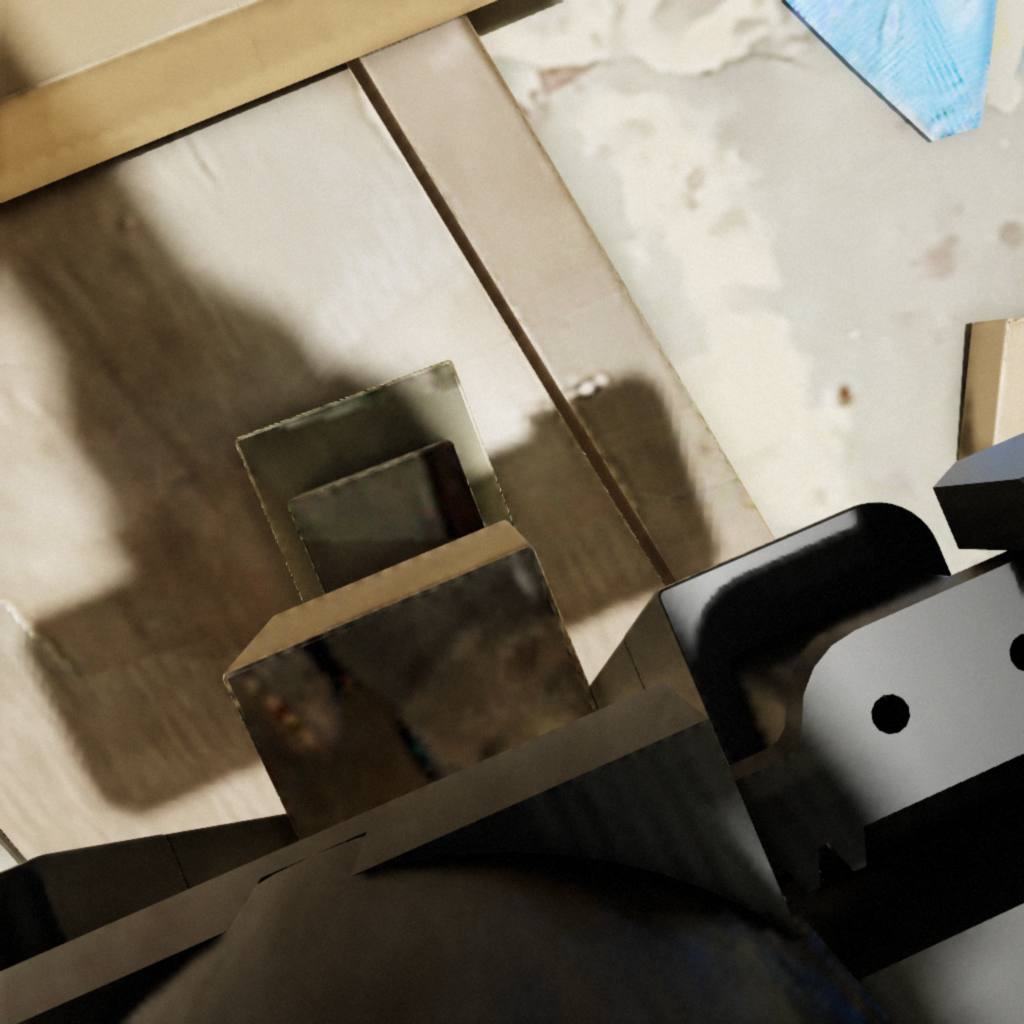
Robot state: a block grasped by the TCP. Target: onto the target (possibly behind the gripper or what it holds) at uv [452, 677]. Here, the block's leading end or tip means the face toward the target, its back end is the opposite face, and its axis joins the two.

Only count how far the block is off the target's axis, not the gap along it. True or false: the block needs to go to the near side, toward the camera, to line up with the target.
True
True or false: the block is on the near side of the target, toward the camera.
False
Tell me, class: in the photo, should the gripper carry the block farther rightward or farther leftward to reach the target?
It should carry it farther leftward.
